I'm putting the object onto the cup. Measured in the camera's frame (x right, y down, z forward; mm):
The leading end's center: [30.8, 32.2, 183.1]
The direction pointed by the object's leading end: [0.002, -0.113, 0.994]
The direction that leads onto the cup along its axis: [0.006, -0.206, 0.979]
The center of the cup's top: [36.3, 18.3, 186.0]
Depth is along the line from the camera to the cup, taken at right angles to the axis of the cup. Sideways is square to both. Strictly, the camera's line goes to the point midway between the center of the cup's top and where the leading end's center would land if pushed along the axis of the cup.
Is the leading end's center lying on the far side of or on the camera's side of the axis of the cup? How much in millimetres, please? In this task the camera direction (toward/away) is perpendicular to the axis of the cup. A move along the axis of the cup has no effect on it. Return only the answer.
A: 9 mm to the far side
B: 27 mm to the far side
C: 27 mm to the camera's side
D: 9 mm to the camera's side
A
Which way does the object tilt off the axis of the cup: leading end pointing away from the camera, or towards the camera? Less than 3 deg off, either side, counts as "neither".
Away
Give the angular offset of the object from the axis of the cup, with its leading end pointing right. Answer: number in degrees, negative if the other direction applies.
-3
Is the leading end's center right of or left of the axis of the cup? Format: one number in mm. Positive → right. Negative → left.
-11
